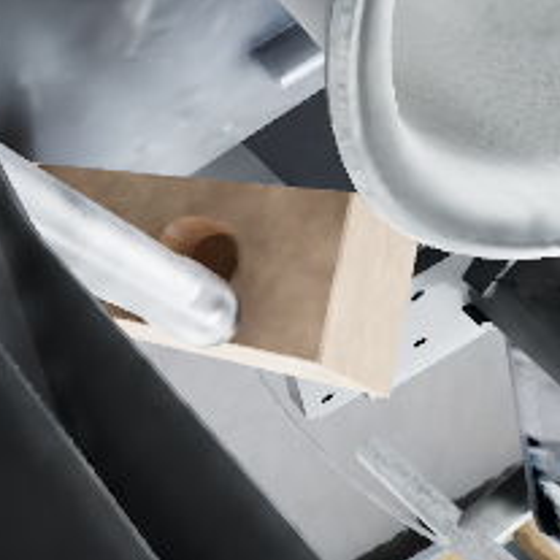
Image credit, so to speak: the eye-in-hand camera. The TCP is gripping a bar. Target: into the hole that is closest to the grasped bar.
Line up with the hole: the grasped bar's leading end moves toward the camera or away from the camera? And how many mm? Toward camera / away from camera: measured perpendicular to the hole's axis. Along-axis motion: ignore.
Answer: Away, 7.3 mm
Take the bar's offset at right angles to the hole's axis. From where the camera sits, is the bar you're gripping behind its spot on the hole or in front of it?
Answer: In front
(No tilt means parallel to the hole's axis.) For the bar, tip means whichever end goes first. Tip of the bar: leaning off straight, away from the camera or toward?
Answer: Away
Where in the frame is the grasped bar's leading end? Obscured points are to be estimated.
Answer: (201, 308)
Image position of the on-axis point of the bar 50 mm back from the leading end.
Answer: (66, 231)
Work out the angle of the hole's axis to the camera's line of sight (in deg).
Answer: 30°
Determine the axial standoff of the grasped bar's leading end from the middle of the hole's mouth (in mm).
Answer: 2.9 mm
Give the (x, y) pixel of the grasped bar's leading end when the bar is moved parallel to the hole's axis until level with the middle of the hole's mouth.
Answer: (209, 311)
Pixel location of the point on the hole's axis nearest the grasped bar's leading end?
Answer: (188, 250)
